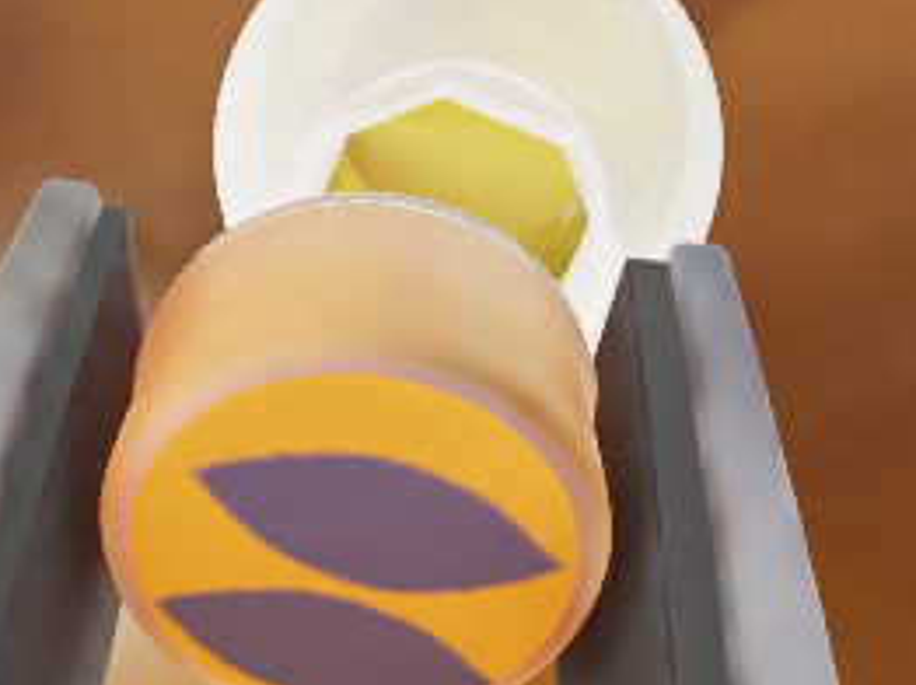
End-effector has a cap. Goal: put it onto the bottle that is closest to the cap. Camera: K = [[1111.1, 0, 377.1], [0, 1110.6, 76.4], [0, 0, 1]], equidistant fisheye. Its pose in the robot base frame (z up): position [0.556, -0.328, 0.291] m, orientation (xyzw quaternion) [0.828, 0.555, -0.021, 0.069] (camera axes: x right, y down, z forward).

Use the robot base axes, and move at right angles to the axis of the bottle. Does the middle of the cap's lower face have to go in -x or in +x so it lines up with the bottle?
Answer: -x
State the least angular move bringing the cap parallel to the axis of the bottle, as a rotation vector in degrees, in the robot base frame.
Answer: [1, -10, 0]
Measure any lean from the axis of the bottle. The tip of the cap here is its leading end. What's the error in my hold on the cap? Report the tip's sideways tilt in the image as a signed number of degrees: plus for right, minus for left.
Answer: -6.3°
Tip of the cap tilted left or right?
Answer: Left
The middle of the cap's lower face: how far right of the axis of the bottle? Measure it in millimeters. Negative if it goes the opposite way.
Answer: -2.7
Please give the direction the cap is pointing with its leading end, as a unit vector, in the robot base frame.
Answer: [-0.17, -0.01, -0.99]
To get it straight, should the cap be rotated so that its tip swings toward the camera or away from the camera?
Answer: Away from the camera
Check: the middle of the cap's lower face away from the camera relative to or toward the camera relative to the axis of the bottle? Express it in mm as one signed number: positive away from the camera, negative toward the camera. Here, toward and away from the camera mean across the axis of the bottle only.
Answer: 10.4
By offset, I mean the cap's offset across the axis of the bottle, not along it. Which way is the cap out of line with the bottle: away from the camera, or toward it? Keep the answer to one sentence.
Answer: It is out of line away from the camera.
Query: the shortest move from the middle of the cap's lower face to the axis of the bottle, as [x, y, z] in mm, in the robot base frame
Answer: [-6.7, 8.4, 0.0]
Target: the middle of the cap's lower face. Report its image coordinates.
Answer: x=366, y=400
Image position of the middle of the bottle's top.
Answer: x=442, y=262
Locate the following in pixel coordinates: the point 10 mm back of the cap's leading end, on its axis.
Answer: x=359, y=475
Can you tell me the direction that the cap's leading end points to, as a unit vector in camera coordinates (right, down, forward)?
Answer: [0.04, -0.24, 0.97]
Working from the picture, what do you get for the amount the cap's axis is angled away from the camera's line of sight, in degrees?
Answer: 30.8
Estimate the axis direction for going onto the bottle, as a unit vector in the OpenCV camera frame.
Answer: [0.11, -0.09, 0.99]
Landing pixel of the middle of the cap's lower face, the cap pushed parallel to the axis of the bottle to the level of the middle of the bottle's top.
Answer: x=375, y=374
